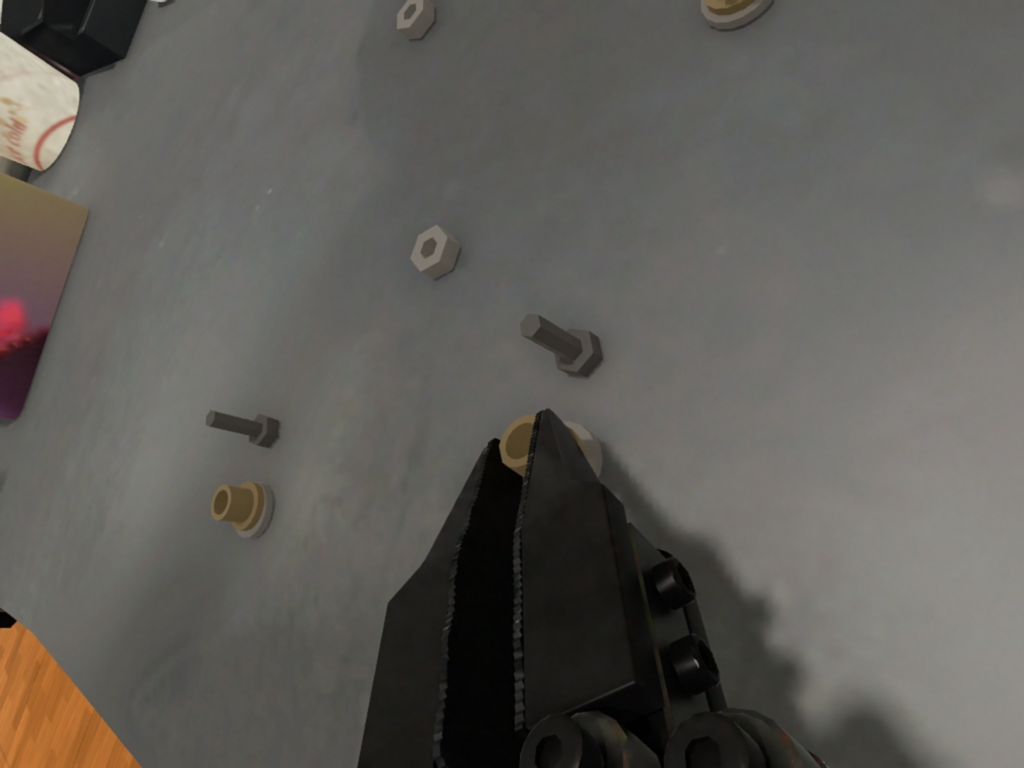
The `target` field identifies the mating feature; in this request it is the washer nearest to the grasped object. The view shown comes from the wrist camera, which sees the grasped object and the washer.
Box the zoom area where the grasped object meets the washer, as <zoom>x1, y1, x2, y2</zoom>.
<zoom>480, 360, 690, 570</zoom>
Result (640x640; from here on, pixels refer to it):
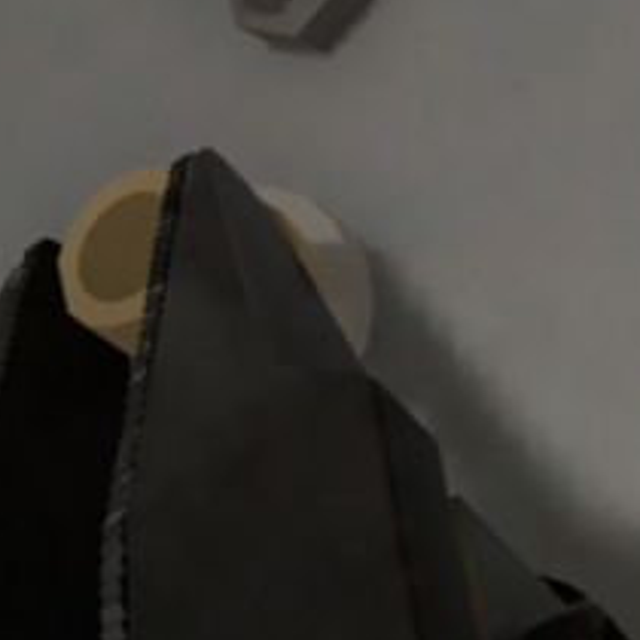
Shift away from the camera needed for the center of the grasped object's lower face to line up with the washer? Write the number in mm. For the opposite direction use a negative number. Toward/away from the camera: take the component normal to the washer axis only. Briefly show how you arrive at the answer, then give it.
Leading end at [218, 313], washer at [250, 307]
Gap along the axis ≈ 11.0 mm
Pushed straight on, it lands at [315, 343]
Its miss has a component of 73.0 px closer to the camera
Scale that way ≈ 13.16 px/mm
Offset = 73.0 / 13.16 = 5.5 mm
Answer: 5.5
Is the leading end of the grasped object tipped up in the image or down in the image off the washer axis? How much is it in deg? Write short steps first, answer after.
Leading end at [218, 313]
10 mm back along its center line: [115, 238]
If it were straight, that would be at [118, 281]
The difference has a component of 40.7 px up in the image
At about 18.1 px/mm, that's 40.7 / 18.1 = 2.2 mm
Its tail end leans asin(2.2 / 10) = 13° that way, so its leading end points down in the image
Answer: down, 13°
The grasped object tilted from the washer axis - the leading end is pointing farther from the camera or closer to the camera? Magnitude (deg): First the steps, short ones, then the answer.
Leading end at [218, 313]
10 mm back along its center line: [115, 238]
If it were straight, that would be at [118, 281]
The difference has a component of 19.3 px farther from the camera
At about 14.14 px/mm, that's 19.3 / 14.14 = 1.4 mm
Its tail end leans asin(1.4 / 10) = 8° that way, so its leading end points closer to the camera
Answer: closer, 8°
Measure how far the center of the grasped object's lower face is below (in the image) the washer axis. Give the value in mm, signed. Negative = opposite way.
1.0
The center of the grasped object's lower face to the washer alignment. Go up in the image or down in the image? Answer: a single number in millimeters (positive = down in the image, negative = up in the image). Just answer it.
-1.0
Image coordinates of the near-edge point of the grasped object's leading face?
[306, 337]
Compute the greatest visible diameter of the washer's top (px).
246 px
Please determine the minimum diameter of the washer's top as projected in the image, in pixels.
201 px
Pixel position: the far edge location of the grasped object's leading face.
[137, 290]
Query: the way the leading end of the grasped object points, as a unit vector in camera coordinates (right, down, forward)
[0.61, 0.49, 0.62]
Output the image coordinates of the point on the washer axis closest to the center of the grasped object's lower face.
[151, 275]
